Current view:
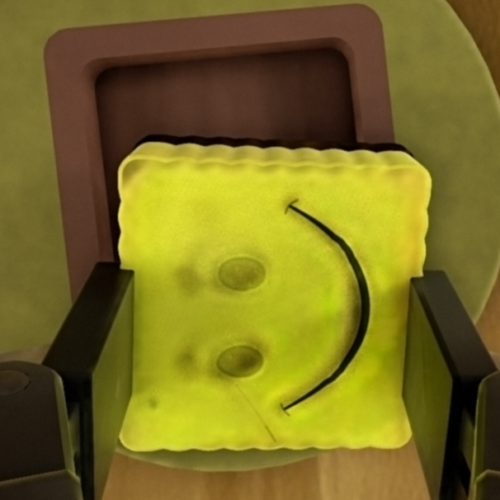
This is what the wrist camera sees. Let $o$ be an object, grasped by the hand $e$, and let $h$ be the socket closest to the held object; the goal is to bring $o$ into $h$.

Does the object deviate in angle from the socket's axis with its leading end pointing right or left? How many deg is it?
1° left
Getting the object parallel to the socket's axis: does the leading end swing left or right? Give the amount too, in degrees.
1° right
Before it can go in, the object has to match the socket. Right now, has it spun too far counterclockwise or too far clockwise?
clockwise
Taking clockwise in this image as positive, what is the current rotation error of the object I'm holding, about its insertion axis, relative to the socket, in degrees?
+8°
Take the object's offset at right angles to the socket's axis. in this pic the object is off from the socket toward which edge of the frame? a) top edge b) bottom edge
b
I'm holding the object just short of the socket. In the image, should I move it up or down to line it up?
up
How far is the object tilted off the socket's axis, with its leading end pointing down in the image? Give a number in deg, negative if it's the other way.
-11
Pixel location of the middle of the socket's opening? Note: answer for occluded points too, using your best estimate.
[232, 184]
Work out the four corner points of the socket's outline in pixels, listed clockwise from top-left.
[77, 60], [352, 35], [381, 303], [109, 338]
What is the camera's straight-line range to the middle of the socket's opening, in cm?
15.6 cm
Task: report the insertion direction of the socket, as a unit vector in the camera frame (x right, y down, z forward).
[-0.10, -0.01, 0.99]
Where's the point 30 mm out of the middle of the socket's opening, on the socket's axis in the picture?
[223, 186]
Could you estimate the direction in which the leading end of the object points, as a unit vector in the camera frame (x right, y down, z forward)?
[-0.11, -0.19, 0.97]
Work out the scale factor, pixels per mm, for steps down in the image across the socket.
5.0
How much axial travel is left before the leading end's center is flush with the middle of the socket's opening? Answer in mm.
Unclear from nearly end-on: about 0 to 16 mm. A side view would help.
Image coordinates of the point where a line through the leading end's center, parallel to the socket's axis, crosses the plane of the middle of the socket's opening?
[272, 268]
